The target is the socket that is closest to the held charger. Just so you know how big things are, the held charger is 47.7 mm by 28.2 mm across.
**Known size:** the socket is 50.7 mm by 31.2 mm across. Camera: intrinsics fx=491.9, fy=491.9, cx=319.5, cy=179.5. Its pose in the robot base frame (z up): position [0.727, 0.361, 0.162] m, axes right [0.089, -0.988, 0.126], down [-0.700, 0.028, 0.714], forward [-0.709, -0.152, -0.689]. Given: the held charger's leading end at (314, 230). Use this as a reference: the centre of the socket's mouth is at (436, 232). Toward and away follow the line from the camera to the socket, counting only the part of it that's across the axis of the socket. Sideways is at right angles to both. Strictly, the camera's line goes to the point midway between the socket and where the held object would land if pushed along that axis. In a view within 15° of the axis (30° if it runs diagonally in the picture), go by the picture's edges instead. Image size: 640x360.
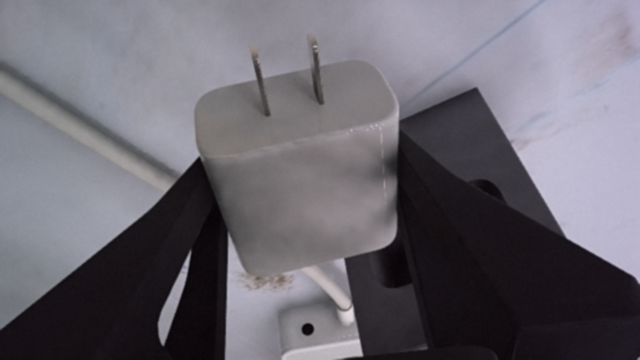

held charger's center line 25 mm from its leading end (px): (305, 173)
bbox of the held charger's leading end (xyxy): [235, 182, 402, 285]
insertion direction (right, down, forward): [0.43, 0.59, 0.69]
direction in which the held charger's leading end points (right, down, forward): [0.10, 0.70, 0.71]
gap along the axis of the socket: 33 mm
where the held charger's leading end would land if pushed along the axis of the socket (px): (355, 279)
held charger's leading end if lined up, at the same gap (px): (407, 175)
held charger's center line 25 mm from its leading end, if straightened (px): (275, 182)
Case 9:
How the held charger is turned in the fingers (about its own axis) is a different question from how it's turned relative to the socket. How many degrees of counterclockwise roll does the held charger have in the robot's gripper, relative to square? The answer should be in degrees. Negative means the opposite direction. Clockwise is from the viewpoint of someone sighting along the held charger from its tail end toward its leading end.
8.6
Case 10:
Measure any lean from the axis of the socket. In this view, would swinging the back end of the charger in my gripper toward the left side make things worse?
No
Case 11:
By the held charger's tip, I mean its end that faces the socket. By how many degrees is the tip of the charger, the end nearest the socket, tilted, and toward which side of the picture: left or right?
19.3° to the left
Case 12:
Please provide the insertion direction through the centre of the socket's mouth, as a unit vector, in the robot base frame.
[-0.86, -0.51, 0.00]
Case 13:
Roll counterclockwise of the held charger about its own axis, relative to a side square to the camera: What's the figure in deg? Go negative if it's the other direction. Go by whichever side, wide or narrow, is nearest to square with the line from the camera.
4.6
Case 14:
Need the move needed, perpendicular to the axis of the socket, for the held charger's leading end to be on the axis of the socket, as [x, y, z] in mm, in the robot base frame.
[16.3, -27.6, -6.7]
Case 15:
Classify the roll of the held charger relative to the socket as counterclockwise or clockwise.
counterclockwise
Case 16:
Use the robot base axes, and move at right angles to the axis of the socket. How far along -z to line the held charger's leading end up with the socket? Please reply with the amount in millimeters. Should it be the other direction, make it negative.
7
